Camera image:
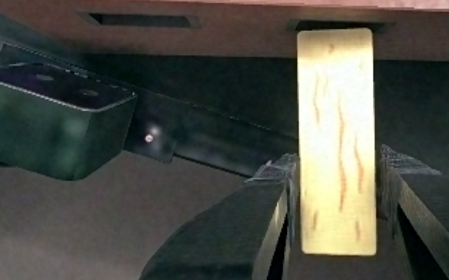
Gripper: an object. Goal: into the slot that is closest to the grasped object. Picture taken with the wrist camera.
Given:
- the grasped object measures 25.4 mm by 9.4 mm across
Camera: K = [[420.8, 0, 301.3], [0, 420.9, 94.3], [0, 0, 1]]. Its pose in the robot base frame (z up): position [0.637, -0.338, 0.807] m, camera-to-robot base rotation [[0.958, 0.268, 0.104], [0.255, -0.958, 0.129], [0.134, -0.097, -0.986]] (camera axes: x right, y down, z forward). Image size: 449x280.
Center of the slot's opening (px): [339, 27]

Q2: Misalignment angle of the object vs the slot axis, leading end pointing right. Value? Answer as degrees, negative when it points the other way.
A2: 0

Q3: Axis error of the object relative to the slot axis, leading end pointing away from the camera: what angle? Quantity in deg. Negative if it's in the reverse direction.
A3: -5
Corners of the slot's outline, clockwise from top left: [299, 20], [386, 23], [374, 33], [294, 30]

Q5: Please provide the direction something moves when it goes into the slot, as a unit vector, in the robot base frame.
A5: [-0.26, 0.97, 0.00]

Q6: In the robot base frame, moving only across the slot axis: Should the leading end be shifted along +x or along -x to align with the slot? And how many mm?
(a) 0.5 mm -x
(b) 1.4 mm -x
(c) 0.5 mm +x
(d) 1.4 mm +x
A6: d

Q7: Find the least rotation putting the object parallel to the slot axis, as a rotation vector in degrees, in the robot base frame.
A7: [-5, -1, -2]
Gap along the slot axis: 1.3 mm
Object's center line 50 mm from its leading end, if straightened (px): [336, 177]

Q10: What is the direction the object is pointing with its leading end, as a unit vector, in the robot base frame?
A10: [-0.29, 0.95, 0.09]
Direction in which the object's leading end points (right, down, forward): [-0.02, -1.00, 0.01]
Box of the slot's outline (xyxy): [294, 20, 386, 33]

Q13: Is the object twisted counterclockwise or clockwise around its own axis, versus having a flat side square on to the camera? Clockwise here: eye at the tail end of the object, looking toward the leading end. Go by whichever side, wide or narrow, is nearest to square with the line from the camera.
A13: Counterclockwise
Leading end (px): [334, 31]

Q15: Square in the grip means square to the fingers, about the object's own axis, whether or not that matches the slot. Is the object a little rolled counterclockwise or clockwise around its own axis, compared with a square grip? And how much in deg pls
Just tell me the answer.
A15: Counterclockwise, 6 deg

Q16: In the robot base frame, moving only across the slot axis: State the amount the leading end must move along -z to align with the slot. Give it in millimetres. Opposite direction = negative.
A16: -0.6

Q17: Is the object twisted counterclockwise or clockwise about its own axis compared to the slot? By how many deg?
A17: Counterclockwise, 16 deg

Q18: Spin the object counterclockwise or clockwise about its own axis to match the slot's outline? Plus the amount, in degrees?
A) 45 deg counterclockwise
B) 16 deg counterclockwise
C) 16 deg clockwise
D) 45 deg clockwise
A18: C
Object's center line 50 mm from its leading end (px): [337, 176]
